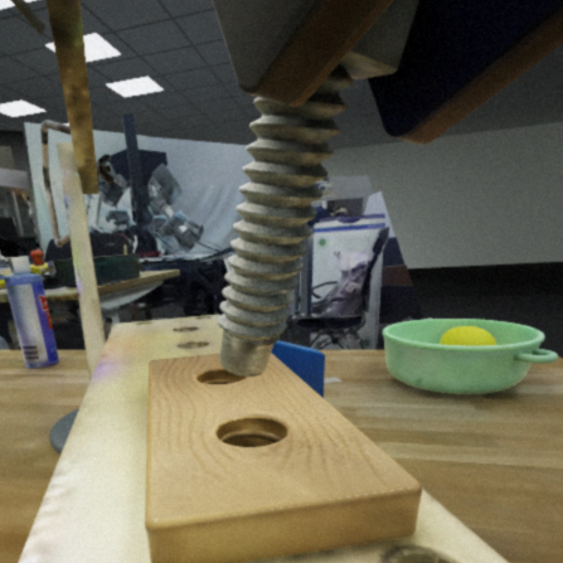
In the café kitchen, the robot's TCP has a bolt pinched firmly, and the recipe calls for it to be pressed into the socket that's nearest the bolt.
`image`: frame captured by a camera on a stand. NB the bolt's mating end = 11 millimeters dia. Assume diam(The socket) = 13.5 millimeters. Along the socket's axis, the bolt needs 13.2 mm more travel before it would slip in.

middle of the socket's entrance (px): x=251, y=430
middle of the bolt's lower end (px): x=242, y=366
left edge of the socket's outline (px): x=215, y=431
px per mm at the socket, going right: 5.2
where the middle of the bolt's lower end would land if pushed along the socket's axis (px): x=244, y=433
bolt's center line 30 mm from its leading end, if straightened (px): x=234, y=172
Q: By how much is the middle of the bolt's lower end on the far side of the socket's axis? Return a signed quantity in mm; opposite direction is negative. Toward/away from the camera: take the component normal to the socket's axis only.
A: -1.3
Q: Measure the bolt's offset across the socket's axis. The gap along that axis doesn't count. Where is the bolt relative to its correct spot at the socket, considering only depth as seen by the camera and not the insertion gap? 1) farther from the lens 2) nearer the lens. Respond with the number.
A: 2
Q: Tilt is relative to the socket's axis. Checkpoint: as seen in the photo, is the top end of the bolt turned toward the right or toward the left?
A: right
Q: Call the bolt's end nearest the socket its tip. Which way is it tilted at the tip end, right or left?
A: left
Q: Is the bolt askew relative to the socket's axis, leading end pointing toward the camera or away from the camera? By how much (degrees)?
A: away, 12.6°
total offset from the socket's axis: 1.8 mm
